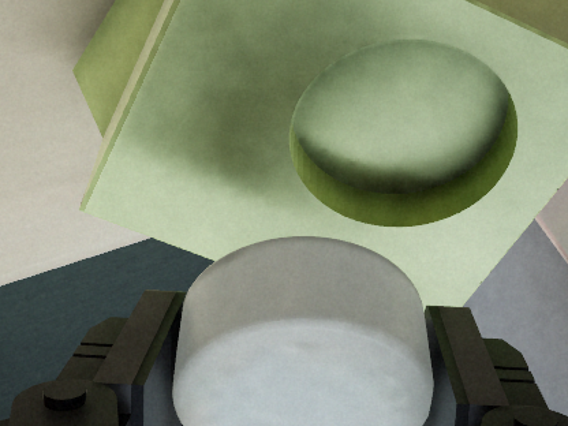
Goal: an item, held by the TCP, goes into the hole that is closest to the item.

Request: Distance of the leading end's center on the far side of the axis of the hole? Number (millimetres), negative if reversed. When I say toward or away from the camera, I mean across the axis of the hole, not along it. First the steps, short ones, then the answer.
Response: Leading end at (302, 318), hole at (402, 139)
Gap along the axis ≈ 29.2 mm
Pushed straight in, it lands at (305, 205)
Its miss has a component of 62.1 px farther from the camera
Scale that way ≈ 4.42 px/mm
Offset = 62.1 / 4.42 = 14.0 mm
Final answer: 14.0

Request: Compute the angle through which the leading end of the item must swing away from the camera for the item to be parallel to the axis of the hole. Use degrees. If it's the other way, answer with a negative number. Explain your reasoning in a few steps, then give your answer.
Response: Leading end at (302, 318)
10 mm back along its center line: (302, 369)
If it were straight, that would be at (301, 366)
The difference has a component of 3.6 px farther from the camera
At about 4.5 px/mm, that's 3.6 / 4.5 = 0.8 mm
Its tail end leans asin(0.8 / 10) = 5° that way, so its leading end points closer to the camera
Final answer: 5

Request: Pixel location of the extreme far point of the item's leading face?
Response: (309, 392)

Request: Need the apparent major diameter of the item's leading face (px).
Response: 241 px

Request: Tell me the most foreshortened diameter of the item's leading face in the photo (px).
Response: 158 px

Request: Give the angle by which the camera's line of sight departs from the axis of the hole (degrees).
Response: 35°

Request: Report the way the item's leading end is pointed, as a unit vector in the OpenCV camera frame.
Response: [0.00, -0.64, 0.77]
